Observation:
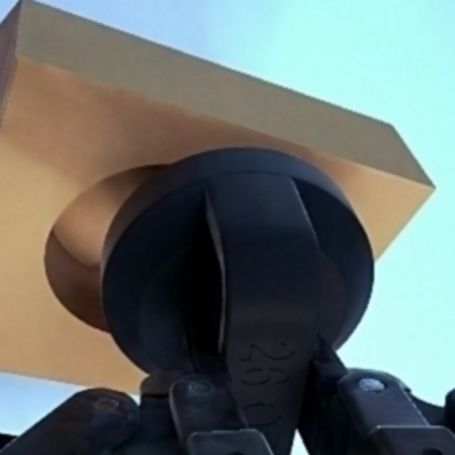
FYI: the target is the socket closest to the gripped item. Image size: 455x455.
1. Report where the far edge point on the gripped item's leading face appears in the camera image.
[243, 359]
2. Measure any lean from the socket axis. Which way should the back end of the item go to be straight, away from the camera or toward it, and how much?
Away from the camera, 8 degrees.
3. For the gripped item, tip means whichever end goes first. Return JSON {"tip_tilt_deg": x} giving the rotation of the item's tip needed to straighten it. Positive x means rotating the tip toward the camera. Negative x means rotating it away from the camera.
{"tip_tilt_deg": 8}
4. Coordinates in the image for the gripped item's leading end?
[228, 266]
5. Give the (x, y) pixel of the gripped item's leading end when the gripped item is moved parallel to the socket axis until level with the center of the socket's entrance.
[217, 223]
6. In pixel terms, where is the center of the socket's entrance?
[159, 262]
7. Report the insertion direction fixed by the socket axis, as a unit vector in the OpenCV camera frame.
[-0.07, -0.70, 0.71]
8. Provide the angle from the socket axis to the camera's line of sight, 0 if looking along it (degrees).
42°
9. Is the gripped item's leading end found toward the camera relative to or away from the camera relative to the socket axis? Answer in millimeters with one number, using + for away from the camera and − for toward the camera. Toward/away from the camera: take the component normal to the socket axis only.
-11.2
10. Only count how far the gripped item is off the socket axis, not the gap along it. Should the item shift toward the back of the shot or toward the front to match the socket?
Toward the back
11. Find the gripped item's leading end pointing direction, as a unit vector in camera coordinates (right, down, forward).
[-0.02, -0.60, 0.80]
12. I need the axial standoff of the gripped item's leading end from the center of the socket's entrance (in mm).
20.8 mm
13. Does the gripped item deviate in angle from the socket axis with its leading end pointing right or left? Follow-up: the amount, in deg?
Right, 1°
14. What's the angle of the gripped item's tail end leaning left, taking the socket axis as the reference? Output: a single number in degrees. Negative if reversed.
1
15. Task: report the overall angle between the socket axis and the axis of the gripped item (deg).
8°
